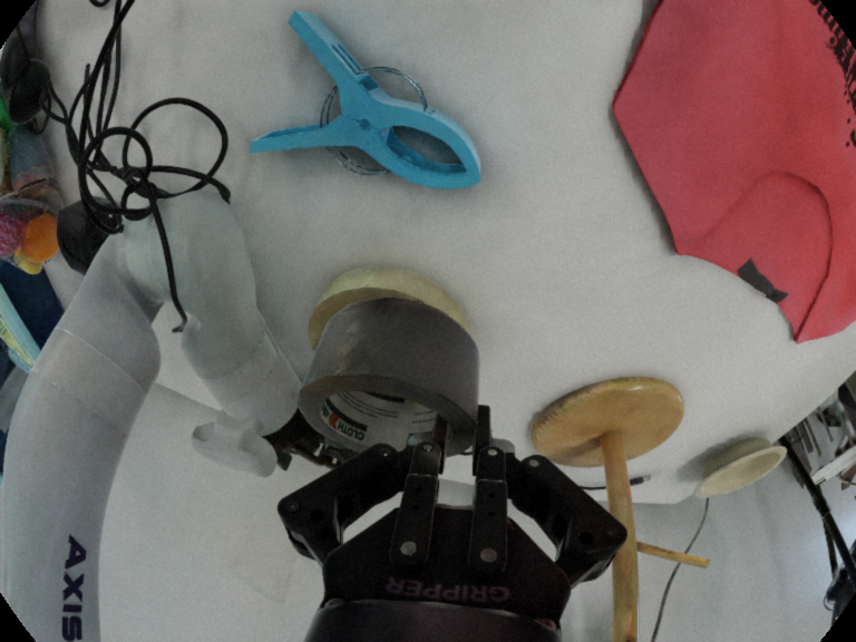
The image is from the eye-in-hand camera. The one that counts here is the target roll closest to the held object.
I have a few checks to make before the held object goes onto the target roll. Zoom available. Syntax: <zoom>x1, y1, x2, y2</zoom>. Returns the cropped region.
<zoom>200, 110, 610, 520</zoom>
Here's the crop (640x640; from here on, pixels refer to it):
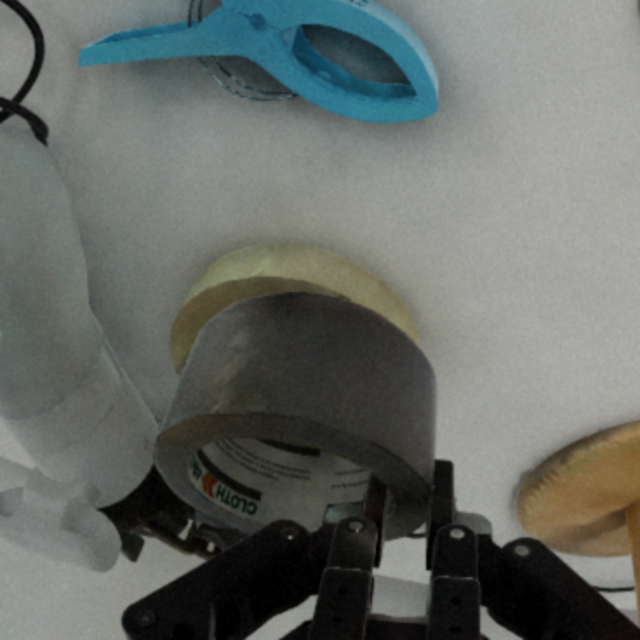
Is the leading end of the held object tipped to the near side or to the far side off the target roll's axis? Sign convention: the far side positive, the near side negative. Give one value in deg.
-3
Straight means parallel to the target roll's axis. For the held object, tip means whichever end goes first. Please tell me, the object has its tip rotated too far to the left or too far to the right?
Too far to the left.
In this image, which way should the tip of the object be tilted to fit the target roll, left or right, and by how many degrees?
Right, 2 degrees
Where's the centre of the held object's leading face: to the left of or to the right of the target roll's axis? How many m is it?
0.0101 m right
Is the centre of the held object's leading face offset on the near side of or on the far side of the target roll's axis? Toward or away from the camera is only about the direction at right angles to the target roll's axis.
Near side
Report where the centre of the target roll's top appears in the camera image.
x=289, y=379
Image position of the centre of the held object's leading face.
x=312, y=384
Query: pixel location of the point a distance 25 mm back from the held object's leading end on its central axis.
x=301, y=435
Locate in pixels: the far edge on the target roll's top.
x=272, y=446
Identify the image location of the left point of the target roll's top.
x=168, y=344
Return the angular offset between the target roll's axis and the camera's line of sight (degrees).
50
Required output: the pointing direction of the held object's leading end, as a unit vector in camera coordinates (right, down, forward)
[0.12, -0.72, 0.68]
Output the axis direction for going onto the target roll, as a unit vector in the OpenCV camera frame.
[0.14, -0.67, 0.73]
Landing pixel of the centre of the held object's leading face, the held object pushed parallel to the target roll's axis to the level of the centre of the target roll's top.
x=319, y=356
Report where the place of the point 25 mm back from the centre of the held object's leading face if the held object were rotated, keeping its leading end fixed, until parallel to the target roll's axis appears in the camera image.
x=299, y=433
